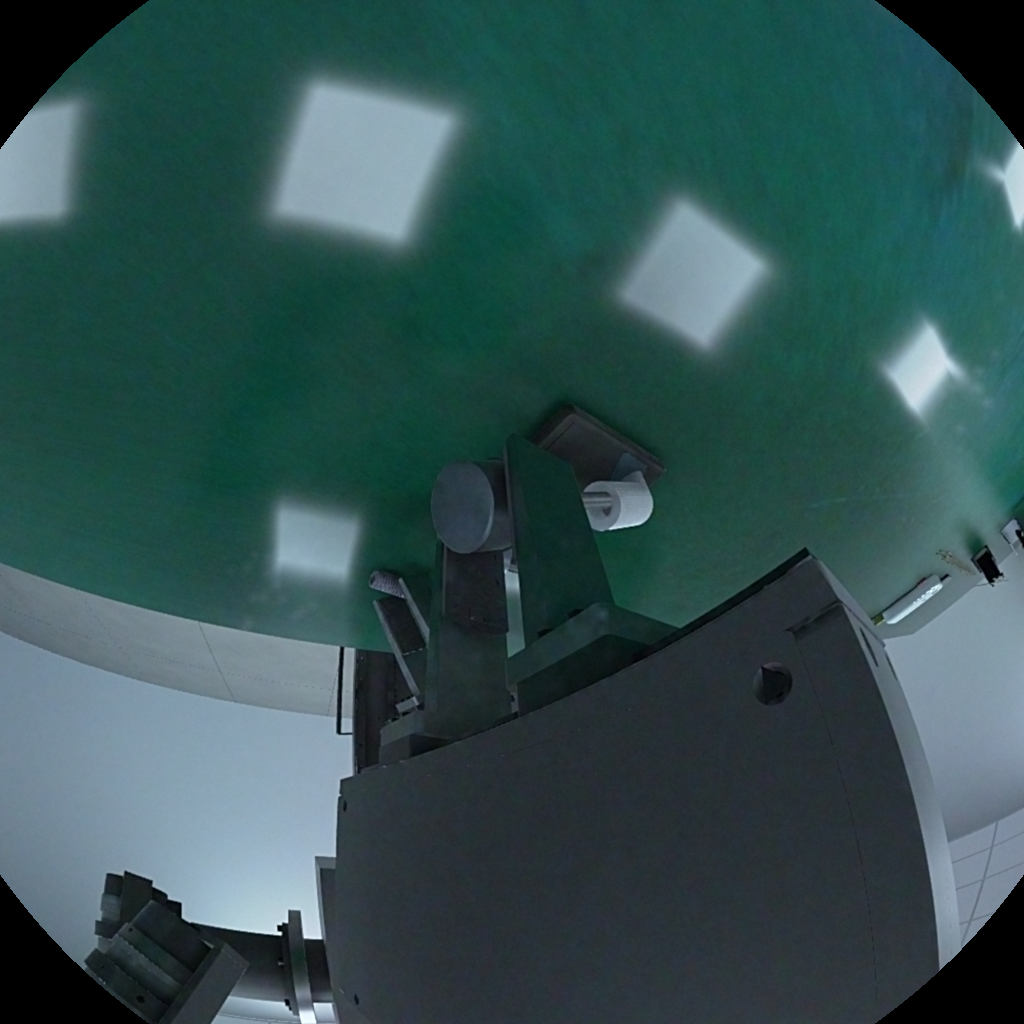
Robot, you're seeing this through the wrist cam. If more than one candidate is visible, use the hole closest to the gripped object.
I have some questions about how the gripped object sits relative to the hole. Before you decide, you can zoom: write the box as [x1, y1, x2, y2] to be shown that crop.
[560, 450, 660, 550]
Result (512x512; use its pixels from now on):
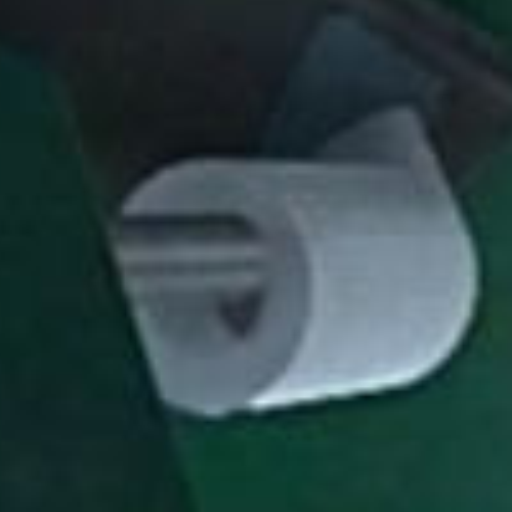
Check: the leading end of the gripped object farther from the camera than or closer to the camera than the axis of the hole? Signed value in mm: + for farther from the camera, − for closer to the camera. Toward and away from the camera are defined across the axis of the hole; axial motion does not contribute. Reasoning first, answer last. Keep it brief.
Leading end at x=229, y=255, hole at x=203, y=286
Gap along the axis ≈ 0.4 mm
Pushed straight in, it lands at x=231, y=255
Its miss has a component of 29.4 px closer to the camera
Scale that way ≈ 9.23 px/mm
Offset = 29.4 / 9.23 = 3.2 mm
Answer: -3.2
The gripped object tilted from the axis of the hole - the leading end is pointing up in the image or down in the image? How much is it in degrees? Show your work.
Leading end at x=229, y=255
10 mm back along its center line: x=175, y=258
If it were straight, that would be at x=174, y=258
The difference has a component of 0.2 px down in the image
At about 11.24 px/mm, that's 0.2 / 11.24 = 0.0 mm
Its rear end leans asin(0.0 / 10) = 0° that way
Answer: 0 degrees
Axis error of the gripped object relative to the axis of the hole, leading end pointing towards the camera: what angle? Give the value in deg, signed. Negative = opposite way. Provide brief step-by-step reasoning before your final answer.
If it were straight, the gripped object would be seen about 30° from end-on
It's seen about 29° from end-on
Its rear end leans 30 - 29 = 1° closer to the camera, so its leading end points farther from the camera
Answer: -1
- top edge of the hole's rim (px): x=199, y=214
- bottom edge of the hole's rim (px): x=207, y=358
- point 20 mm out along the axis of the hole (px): x=87, y=294
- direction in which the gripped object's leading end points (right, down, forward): [0.66, -0.04, 0.75]
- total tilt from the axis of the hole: 1 degree
